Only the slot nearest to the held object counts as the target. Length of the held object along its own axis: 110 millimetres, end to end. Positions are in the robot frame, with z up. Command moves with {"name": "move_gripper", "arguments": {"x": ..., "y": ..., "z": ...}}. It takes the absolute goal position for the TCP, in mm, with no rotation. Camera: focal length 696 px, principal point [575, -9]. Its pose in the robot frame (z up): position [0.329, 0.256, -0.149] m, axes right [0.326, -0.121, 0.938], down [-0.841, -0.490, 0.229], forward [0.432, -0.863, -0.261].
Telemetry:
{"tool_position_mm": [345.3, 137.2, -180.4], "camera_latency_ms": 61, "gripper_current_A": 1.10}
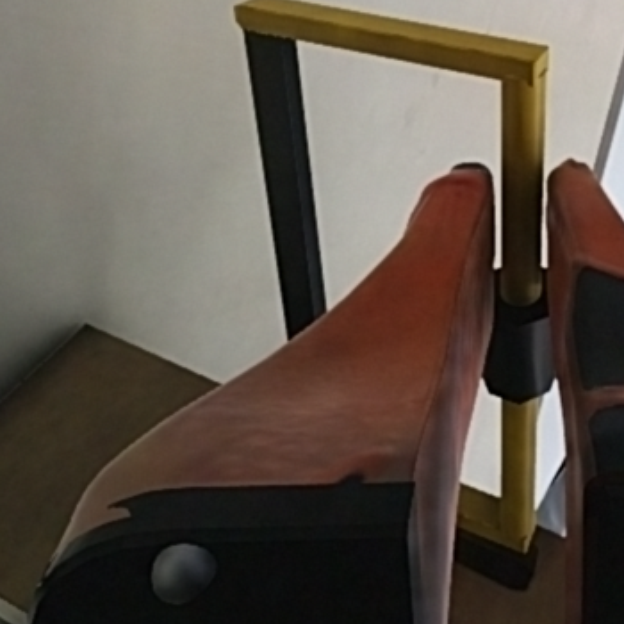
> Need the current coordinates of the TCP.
[345.3, 137.2, -180.4]
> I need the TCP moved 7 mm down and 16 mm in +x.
{"name": "move_gripper", "arguments": {"x": 361.3, "y": 137.2, "z": -187.4}}
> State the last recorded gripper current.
1.10 A
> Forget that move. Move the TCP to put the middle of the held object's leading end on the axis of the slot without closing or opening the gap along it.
{"name": "move_gripper", "arguments": {"x": 343.6, "y": 138.3, "z": -179.7}}
